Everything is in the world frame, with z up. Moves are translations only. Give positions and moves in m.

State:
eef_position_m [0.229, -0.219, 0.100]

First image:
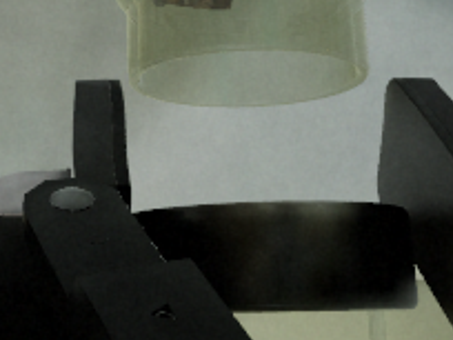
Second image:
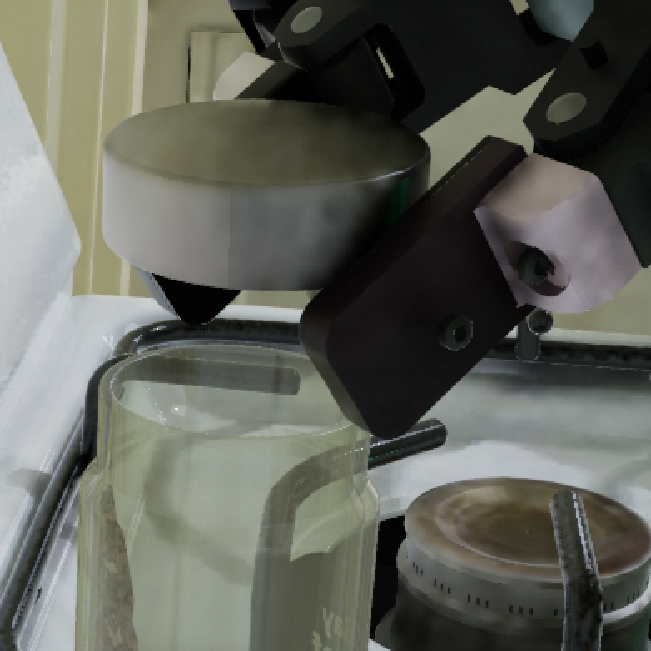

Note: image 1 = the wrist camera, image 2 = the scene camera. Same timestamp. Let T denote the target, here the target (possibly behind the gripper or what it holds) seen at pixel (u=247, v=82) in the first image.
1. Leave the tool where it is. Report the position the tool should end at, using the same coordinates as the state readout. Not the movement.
[0.229, -0.219, 0.100]
